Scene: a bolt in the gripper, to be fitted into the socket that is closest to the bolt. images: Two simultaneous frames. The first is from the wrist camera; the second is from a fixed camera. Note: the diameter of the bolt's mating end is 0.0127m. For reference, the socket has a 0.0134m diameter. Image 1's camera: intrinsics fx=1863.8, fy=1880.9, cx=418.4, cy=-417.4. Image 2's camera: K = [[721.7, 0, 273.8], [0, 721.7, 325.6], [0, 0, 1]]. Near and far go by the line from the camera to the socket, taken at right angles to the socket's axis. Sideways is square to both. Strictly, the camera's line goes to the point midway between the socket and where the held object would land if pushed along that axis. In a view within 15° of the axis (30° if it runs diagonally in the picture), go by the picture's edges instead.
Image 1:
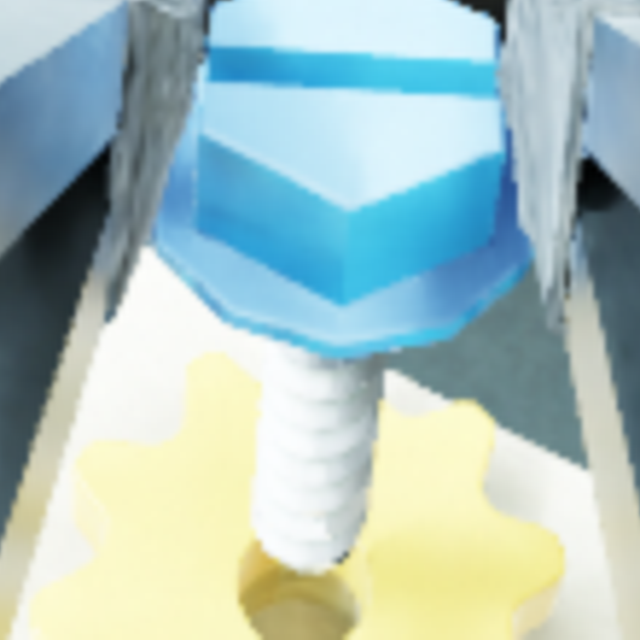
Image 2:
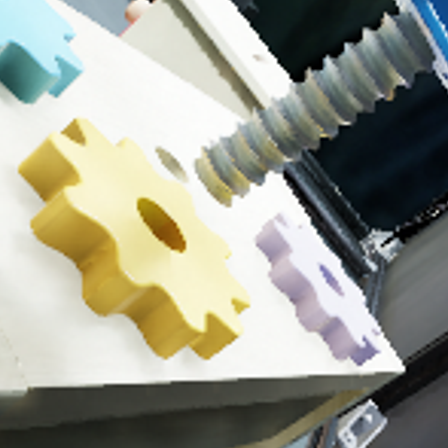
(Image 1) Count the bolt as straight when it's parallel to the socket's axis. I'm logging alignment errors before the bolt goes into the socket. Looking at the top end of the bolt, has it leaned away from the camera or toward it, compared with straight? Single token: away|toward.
away
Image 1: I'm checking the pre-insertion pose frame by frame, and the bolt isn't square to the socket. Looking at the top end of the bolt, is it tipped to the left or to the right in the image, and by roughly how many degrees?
To the left, about 2°
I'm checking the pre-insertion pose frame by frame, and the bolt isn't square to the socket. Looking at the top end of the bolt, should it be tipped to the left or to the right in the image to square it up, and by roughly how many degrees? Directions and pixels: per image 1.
To the right, about 2°
